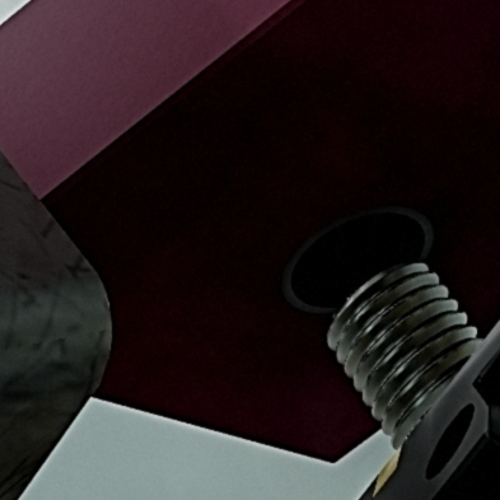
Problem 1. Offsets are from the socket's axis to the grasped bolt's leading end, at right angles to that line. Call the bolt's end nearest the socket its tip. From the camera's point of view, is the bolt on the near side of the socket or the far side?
The far side.
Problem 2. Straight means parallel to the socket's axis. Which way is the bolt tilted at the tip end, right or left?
Left
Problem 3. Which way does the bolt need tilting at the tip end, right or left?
Right
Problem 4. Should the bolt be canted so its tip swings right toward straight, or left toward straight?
Right
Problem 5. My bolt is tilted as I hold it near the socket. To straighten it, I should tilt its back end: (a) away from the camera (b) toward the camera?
b
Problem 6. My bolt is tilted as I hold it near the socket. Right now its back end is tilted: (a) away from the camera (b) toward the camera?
a
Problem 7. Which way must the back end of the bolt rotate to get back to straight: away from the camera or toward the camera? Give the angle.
Toward the camera, 11°
